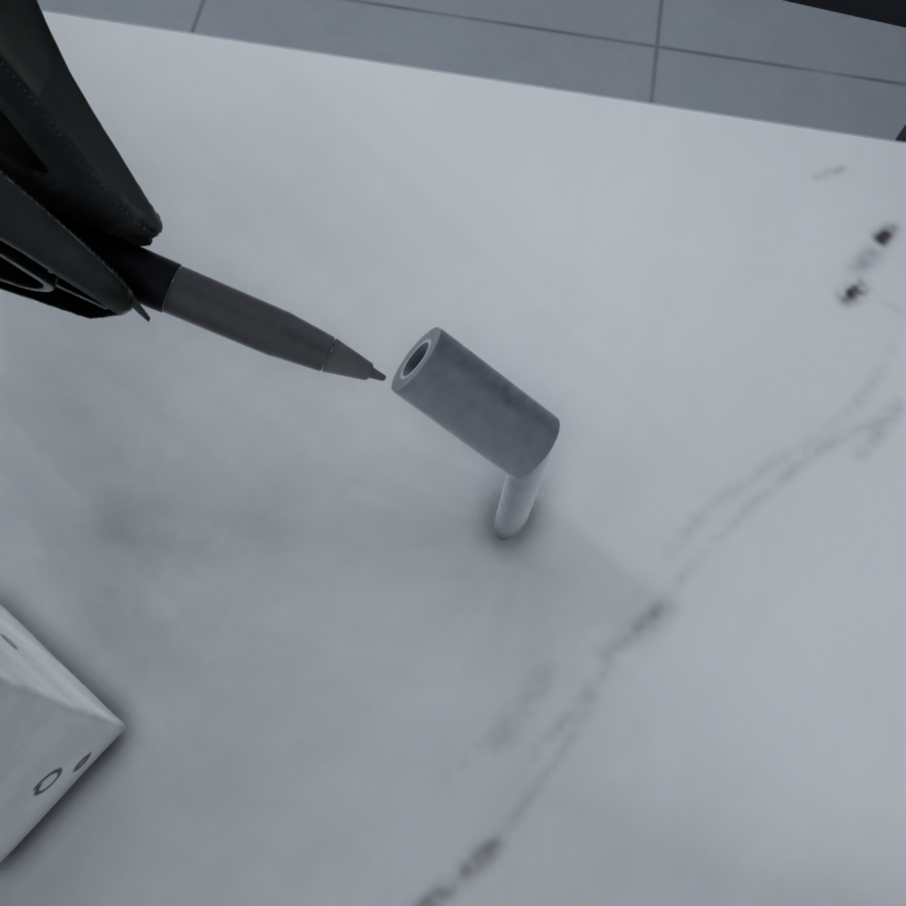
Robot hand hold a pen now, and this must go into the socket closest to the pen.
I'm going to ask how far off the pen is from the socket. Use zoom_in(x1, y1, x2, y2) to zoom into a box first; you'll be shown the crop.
zoom_in(240, 280, 460, 500)
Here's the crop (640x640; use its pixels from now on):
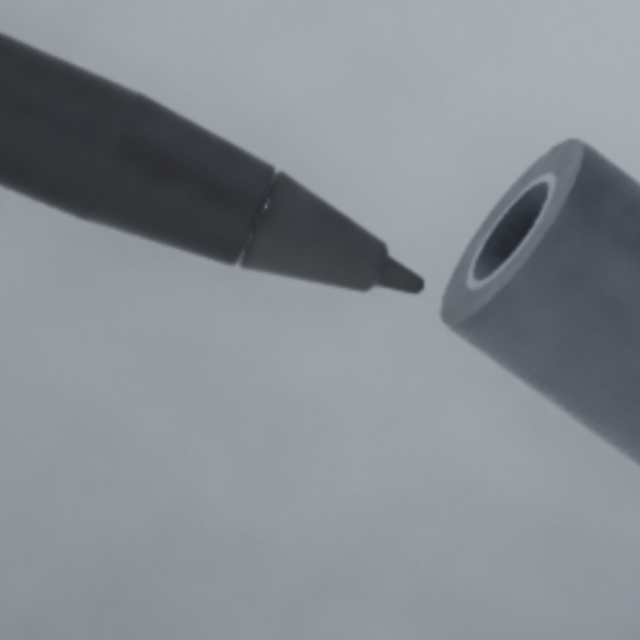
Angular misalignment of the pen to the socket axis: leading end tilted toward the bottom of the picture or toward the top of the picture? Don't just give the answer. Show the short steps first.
Leading end at (424, 288)
20 mm back along its center line: (142, 169)
If it were straight, that would be at (178, 110)
The difference has a component of 70.9 px toward the bottom of the picture
At about 15.41 px/mm, that's 70.9 / 15.41 = 4.6 mm
Its rear end leans asin(4.6 / 20) = 13° that way, so its leading end points toward the top of the picture
Answer: up
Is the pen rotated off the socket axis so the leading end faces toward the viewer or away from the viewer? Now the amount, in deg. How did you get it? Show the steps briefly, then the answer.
If it were straight, the pen would be seen about 76° from end-on
It's seen about 85° from end-on
Its rear end leans 85 - 76 = 9° away from the viewer, so its leading end points toward the viewer
Answer: 9 degrees toward
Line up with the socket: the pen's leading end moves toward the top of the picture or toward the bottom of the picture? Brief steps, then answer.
Leading end at (424, 288), socket at (510, 231)
Gap along the axis ≈ 2.8 mm
Pushed straight in, it lands at (456, 312)
Its miss has a component of 97.2 px toward the bottom of the picture
Scale that way ≈ 14.88 px/mm
Offset = 97.2 / 14.88 = 6.5 mm
Answer: up
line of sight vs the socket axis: 75 degrees
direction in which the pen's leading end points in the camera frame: [0.91, 0.37, 0.18]
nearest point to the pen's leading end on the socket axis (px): (478, 207)
